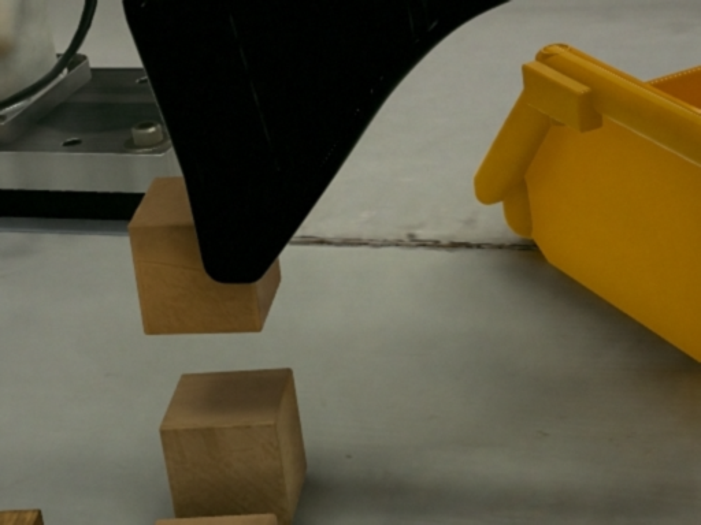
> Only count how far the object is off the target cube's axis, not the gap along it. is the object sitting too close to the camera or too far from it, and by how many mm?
too far from the camera, 3.4 mm
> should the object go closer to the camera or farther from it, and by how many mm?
closer to the camera, 3.4 mm
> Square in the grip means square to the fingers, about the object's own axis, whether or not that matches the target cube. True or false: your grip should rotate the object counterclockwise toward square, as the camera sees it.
False
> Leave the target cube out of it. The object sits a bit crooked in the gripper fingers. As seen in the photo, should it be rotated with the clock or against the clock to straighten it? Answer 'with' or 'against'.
with
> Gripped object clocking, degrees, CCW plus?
+3°
